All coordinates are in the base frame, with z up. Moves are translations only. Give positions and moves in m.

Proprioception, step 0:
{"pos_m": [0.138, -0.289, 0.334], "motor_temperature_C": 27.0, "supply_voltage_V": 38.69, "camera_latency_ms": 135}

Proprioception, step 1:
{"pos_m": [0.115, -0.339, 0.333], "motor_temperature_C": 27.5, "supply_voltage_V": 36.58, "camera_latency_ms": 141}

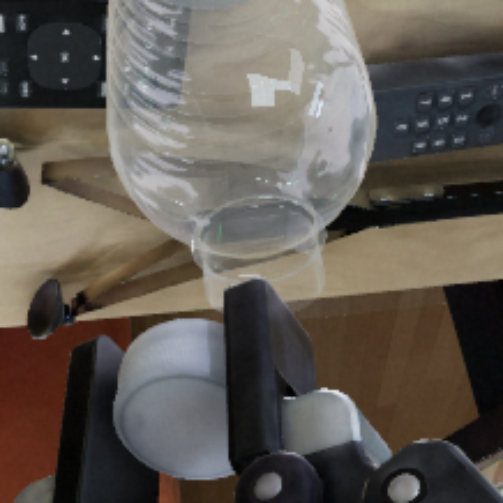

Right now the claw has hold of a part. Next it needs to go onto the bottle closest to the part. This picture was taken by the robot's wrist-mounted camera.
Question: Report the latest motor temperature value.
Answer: 27.5 C
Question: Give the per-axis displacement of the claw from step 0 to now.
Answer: [-0.023, -0.050, -0.001]
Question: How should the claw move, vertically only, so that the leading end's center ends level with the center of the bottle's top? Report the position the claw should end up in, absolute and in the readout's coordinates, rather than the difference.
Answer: [0.115, -0.339, 0.303]
